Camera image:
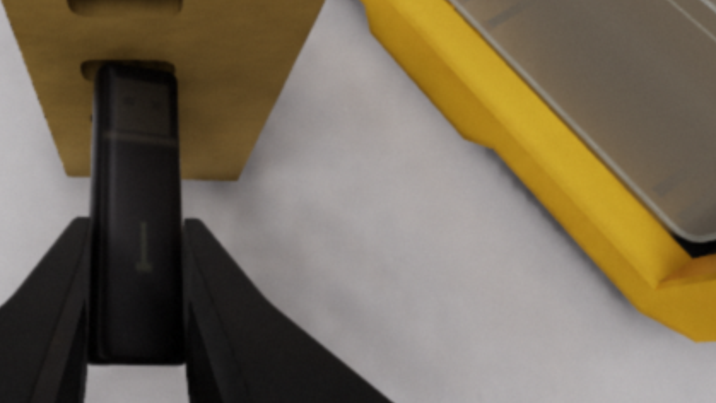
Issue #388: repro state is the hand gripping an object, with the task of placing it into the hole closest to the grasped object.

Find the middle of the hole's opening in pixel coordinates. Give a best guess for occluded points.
(127, 72)

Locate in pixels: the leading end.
(135, 73)

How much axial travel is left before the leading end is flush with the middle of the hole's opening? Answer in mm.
0 mm

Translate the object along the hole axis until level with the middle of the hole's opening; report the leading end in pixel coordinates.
(135, 71)

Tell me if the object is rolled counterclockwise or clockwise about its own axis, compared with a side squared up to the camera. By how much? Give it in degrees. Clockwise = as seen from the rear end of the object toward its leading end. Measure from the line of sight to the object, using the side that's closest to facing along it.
20° clockwise

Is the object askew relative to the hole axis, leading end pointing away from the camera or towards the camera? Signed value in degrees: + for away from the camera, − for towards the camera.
1

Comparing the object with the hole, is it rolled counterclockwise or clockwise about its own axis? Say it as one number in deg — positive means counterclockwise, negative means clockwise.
-21

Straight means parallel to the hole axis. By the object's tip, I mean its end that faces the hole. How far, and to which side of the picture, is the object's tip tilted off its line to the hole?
2° to the left

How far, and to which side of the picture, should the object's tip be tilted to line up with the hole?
2° to the right

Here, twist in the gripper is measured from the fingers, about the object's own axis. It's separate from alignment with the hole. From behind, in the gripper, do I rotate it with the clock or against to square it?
against

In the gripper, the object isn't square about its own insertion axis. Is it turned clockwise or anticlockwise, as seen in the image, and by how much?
clockwise, 20°
